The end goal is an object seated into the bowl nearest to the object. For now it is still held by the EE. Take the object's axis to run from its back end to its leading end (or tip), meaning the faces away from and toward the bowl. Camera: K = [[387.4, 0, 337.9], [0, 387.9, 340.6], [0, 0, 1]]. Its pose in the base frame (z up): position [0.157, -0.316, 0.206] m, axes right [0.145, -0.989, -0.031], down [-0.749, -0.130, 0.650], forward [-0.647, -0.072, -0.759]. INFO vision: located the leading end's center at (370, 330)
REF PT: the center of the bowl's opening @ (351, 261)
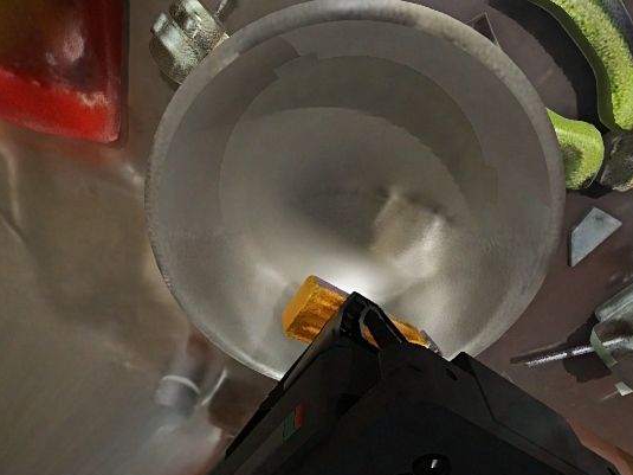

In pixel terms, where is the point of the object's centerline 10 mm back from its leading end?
(377, 345)

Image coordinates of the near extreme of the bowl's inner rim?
(341, 20)

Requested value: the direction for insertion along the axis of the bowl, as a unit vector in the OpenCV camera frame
[0.03, -0.65, 0.76]

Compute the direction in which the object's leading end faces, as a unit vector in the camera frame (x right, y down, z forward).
[-0.23, -0.66, 0.72]

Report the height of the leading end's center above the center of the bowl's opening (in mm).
12

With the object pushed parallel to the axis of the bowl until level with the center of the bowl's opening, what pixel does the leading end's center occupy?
(369, 314)

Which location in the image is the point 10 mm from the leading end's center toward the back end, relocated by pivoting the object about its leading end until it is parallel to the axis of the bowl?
(371, 345)

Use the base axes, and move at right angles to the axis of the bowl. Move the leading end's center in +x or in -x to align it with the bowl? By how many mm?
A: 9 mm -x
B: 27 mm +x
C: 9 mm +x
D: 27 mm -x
B

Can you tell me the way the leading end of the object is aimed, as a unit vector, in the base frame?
[-0.01, 0.26, -0.97]

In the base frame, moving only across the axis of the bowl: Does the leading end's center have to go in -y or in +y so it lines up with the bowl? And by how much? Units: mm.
13 mm +y

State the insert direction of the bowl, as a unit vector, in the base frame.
[0.00, 0.00, -1.00]

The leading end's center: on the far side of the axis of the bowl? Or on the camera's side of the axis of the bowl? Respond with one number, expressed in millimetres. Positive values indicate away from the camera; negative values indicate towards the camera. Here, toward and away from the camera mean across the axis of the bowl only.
+29

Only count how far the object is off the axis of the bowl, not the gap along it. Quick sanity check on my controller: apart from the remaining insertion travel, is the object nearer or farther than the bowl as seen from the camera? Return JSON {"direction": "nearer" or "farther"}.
{"direction": "farther"}

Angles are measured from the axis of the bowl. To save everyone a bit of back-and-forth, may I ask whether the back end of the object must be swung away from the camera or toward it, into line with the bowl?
Toward

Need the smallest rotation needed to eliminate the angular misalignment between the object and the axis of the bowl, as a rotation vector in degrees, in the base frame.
[-15, 0, 0]
